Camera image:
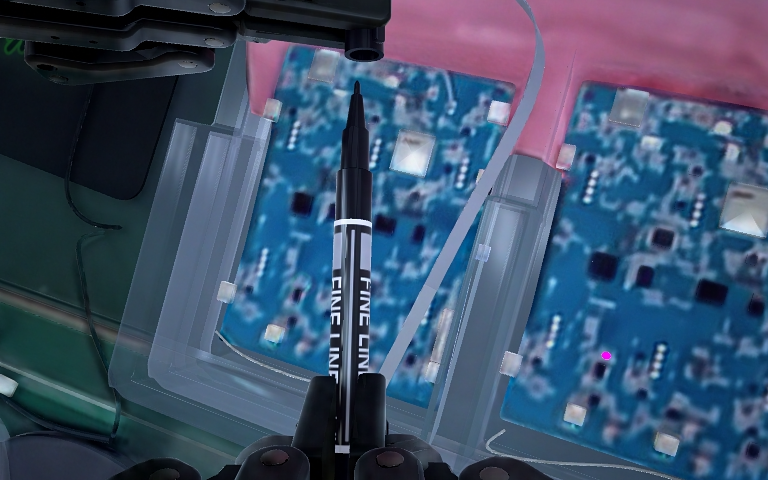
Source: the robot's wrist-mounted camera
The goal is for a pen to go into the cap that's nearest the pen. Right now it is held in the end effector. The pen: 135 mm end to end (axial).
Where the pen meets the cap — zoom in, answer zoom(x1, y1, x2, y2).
zoom(270, 0, 460, 190)
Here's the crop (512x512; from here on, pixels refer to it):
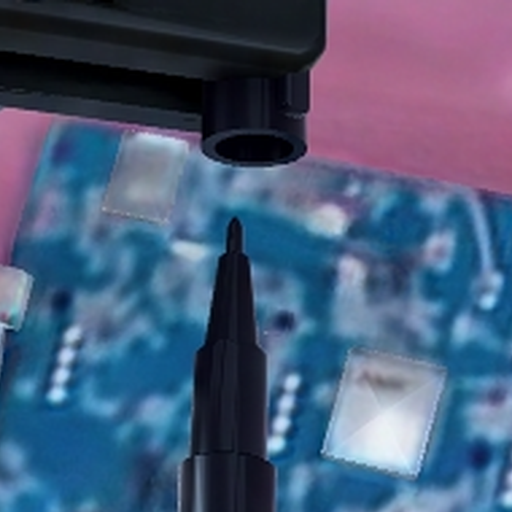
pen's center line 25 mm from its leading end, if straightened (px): (230, 460)
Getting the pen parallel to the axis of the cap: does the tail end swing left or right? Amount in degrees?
0°
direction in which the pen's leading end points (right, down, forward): [0.02, -0.98, 0.19]
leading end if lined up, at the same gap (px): (252, 218)
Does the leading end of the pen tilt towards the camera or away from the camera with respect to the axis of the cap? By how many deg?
away, 6°
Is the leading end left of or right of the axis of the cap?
left
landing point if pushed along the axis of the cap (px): (237, 146)
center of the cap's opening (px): (253, 147)
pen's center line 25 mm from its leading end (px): (228, 453)
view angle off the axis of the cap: 69°
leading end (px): (235, 217)
